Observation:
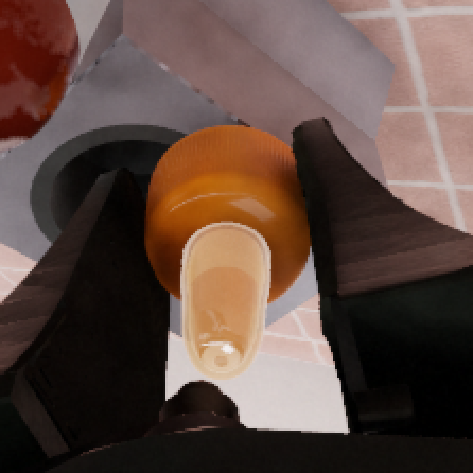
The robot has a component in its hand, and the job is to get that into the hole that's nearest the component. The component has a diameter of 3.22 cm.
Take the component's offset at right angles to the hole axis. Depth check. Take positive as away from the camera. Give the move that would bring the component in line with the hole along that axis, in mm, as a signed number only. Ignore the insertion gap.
+10.6
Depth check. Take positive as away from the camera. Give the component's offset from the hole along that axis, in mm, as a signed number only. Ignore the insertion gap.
-10.6
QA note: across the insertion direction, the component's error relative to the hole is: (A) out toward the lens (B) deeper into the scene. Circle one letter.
A
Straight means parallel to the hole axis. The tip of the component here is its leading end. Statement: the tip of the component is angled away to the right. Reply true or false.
true
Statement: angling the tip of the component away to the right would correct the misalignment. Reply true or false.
false
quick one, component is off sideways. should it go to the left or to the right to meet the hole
to the left
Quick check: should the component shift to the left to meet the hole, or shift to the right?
It should shift to the left.
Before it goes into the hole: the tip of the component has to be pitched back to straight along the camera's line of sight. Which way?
Toward the lens
